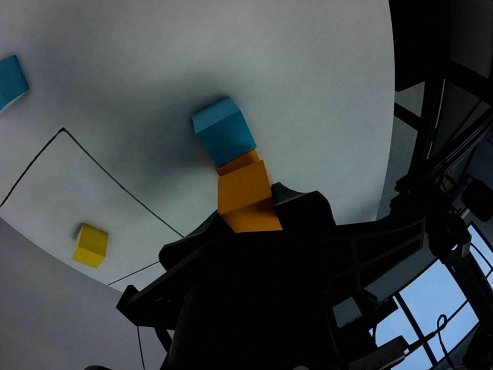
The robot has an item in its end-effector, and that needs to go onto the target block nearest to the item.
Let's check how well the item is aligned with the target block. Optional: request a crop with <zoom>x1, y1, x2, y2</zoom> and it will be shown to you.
<zoom>200, 100, 330, 230</zoom>
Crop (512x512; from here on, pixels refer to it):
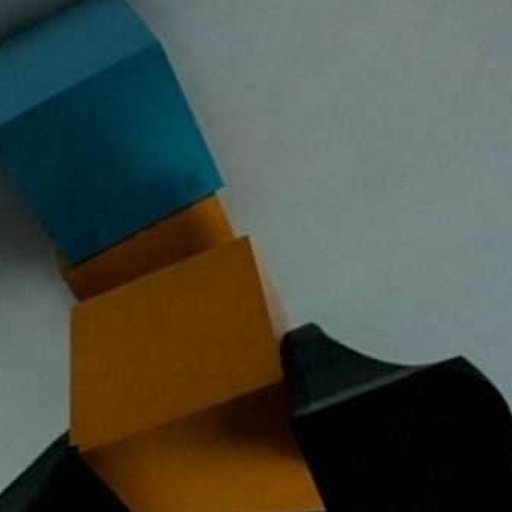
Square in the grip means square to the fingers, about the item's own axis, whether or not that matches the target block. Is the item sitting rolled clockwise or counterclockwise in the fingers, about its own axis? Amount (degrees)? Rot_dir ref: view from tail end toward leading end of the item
2.1° counterclockwise
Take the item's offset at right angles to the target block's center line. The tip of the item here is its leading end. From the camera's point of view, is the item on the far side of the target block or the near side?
The near side
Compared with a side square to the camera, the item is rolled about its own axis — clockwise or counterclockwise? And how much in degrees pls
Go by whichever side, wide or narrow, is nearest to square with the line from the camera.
17.1° counterclockwise
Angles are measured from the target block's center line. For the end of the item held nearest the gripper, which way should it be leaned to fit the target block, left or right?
right
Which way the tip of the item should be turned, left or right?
It should be turned to the left.
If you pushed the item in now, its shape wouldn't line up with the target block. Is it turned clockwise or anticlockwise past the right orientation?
It's turned anticlockwise past it.
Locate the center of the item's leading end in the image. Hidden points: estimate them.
[195, 334]
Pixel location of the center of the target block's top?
[169, 291]
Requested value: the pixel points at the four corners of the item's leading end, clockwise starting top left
[69, 306], [248, 233], [309, 359], [152, 417]
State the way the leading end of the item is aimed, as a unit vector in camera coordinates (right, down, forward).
[-0.09, -0.68, 0.73]
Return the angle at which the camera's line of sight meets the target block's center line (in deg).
41.3
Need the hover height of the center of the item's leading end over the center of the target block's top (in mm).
24
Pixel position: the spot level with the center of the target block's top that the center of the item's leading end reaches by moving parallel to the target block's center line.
[165, 270]
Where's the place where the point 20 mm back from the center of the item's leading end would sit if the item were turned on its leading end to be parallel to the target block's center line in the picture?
[225, 397]
